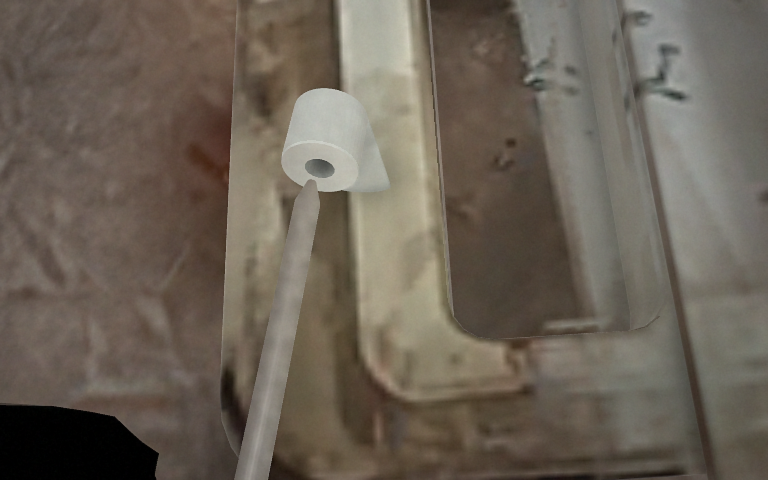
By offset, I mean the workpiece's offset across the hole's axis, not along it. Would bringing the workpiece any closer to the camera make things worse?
Yes
